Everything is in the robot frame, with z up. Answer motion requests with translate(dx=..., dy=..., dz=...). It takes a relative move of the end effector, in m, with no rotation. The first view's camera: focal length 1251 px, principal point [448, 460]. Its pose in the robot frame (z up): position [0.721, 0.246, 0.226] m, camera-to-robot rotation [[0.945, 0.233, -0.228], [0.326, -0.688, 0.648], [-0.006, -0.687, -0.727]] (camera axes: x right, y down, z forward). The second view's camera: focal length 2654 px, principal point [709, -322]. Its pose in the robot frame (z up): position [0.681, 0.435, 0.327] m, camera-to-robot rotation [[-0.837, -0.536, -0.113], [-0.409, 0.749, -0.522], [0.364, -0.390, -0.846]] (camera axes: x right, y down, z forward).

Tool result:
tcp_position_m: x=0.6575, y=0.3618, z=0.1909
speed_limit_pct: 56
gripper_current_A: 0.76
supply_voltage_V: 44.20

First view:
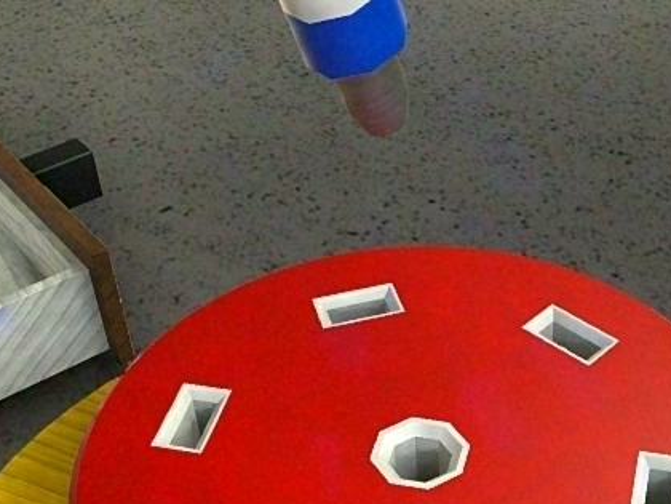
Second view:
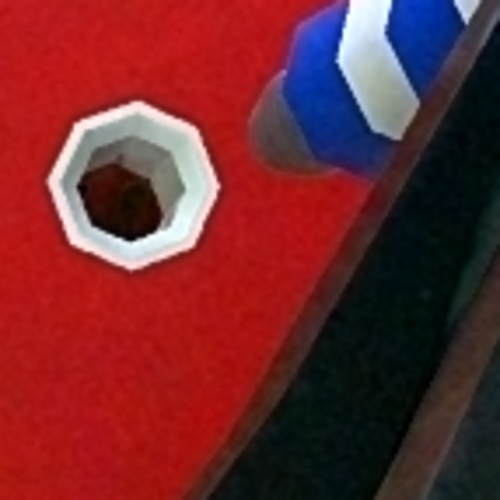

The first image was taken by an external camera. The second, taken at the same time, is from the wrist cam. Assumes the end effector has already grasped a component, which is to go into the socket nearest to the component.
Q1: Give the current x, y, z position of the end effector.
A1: x=0.6575, y=0.3618, z=0.1909
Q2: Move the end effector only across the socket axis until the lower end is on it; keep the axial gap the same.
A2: translate(dx=0.0054, dy=-0.0064, dz=0.0000)
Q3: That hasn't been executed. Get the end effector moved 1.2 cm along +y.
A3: translate(dx=0.0000, dy=0.0120, dz=0.0000)
